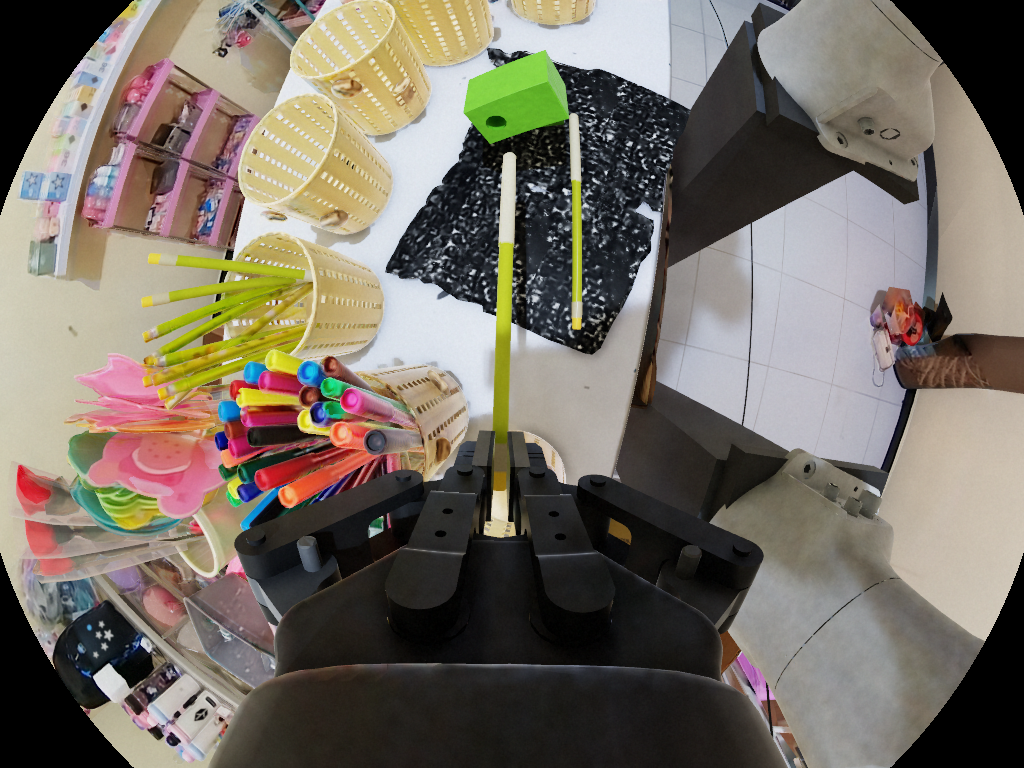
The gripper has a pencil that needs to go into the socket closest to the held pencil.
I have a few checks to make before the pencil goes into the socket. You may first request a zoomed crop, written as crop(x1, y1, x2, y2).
crop(450, 90, 560, 200)
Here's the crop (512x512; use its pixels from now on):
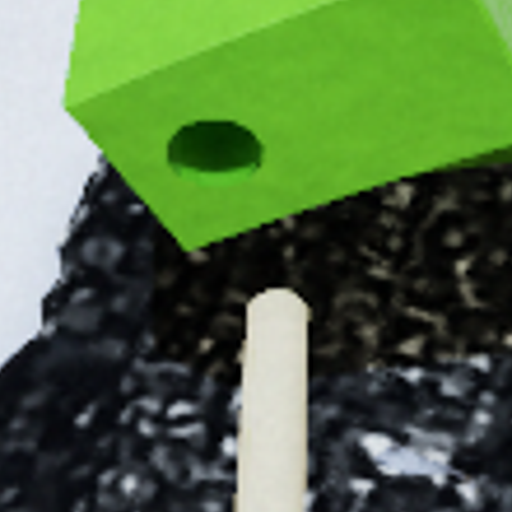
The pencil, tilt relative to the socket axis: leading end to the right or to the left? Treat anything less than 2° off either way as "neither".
neither
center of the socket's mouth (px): (214, 154)
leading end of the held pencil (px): (278, 303)
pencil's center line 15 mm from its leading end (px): (274, 389)
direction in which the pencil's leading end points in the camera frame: [0.02, -0.98, 0.18]
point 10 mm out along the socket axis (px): (211, 201)
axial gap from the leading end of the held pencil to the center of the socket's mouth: 30 mm
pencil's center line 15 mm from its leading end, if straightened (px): (275, 390)
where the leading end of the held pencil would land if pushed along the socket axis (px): (283, 155)
